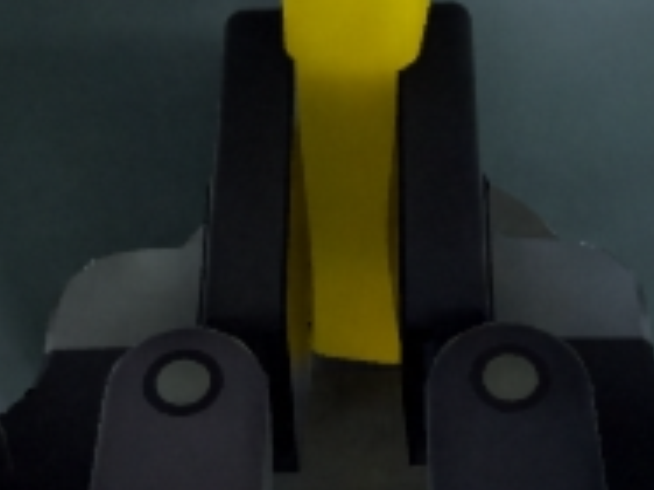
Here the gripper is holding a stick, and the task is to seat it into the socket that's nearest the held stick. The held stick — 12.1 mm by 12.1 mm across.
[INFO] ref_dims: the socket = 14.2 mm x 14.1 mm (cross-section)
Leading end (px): (367, 328)
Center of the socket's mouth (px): (365, 315)
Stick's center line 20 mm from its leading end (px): (362, 174)
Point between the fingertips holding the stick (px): (353, 78)
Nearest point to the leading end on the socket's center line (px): (363, 300)
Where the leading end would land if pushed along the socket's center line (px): (369, 344)
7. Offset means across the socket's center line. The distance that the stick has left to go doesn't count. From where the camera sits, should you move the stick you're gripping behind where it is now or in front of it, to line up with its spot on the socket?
Behind
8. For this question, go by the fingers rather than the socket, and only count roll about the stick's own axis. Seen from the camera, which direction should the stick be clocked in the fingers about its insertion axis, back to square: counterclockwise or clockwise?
counterclockwise
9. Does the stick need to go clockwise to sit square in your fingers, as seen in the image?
No
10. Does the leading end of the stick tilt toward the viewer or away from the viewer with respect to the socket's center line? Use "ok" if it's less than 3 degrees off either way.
Toward
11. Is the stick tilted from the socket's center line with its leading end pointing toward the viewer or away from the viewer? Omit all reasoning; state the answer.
Toward
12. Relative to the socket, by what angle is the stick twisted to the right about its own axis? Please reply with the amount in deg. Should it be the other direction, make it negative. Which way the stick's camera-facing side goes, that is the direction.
-8.6
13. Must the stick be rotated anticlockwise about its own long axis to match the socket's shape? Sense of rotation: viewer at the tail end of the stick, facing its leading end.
Yes
